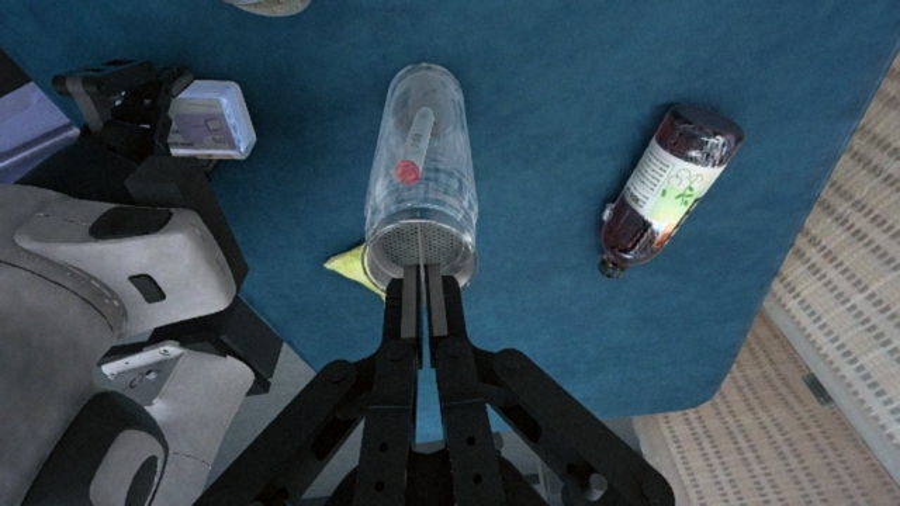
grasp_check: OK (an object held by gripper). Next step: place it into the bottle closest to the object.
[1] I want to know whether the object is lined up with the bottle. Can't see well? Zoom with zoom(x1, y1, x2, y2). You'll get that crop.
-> zoom(280, 50, 570, 340)
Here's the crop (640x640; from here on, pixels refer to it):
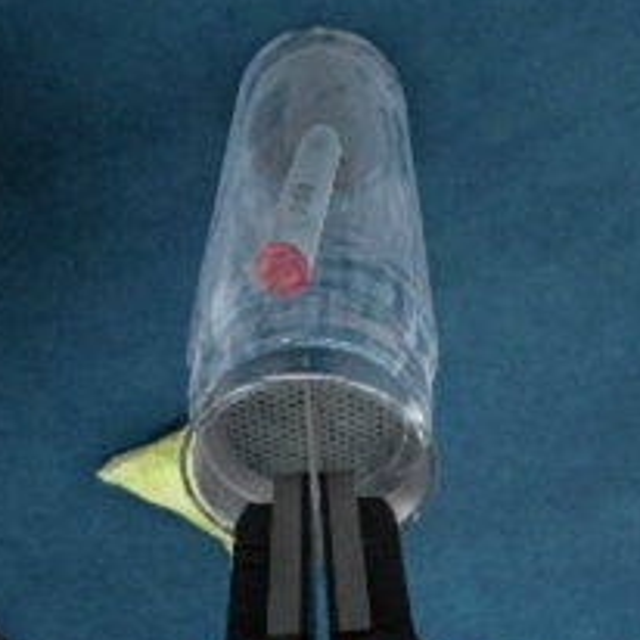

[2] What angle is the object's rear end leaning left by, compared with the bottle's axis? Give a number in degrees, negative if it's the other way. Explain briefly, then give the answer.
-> Leading end at (313, 429)
10 mm back along its center line: (311, 463)
If it were straight, that would be at (312, 463)
The difference has a component of 0.8 px left
At about 5.01 px/mm, that's 0.8 / 5.01 = 0.2 mm
Its rear end leans asin(0.2 / 10) = 1° that way, so its leading end points right
Final answer: 1

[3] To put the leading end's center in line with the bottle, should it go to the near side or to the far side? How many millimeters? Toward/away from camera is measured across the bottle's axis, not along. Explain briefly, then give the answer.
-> Leading end at (313, 429), bottle at (310, 432)
Gap along the axis ≈ 22.7 mm
Pushed straight in, it lands at (315, 360)
Its miss has a component of 71.6 px to the near side
Scale that way ≈ 3.19 px/mm
Offset = 71.6 / 3.19 = 22.4 mm
Final answer: Far side, 22.4 mm
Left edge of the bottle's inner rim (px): (199, 428)
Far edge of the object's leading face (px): (310, 501)
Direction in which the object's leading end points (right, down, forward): [-0.02, -0.69, 0.72]
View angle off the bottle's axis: 44°
